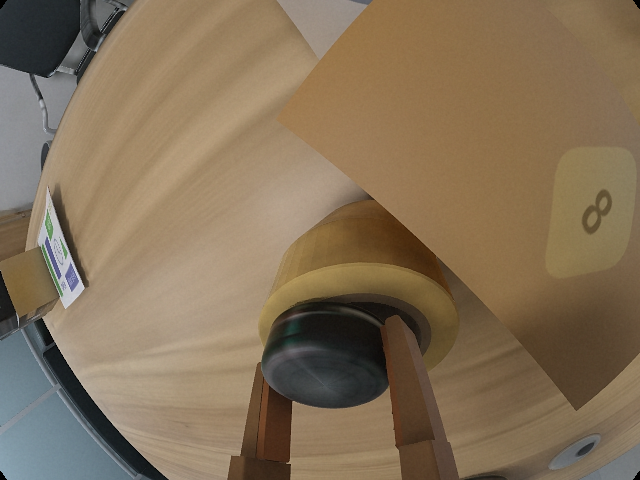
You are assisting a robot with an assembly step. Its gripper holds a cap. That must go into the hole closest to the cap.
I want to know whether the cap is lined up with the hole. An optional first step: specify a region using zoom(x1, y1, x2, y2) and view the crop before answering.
zoom(190, 190, 480, 480)
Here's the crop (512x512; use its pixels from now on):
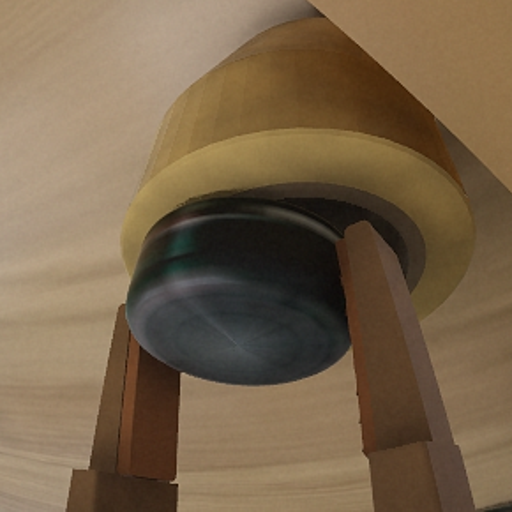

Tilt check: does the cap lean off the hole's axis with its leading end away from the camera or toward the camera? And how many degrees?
0°

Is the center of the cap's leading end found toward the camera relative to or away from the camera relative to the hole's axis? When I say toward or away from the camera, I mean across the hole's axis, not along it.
toward

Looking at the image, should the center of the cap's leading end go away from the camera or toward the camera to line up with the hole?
away

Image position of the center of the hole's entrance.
[298, 276]

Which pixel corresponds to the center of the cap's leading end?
[247, 271]

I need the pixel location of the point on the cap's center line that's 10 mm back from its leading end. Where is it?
[242, 314]

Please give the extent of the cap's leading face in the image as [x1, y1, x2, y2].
[141, 194, 356, 326]

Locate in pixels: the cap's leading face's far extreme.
[248, 326]

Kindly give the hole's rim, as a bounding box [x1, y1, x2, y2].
[189, 197, 408, 331]

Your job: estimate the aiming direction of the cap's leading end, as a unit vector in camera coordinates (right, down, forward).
[0.11, -0.50, 0.86]

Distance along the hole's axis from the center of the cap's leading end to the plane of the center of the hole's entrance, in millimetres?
1.7 mm

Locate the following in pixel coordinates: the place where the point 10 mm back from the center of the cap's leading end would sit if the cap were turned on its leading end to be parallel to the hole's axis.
[243, 314]

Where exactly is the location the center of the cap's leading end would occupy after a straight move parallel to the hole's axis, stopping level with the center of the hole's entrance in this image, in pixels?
[247, 265]

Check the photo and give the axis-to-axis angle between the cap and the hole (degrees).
1
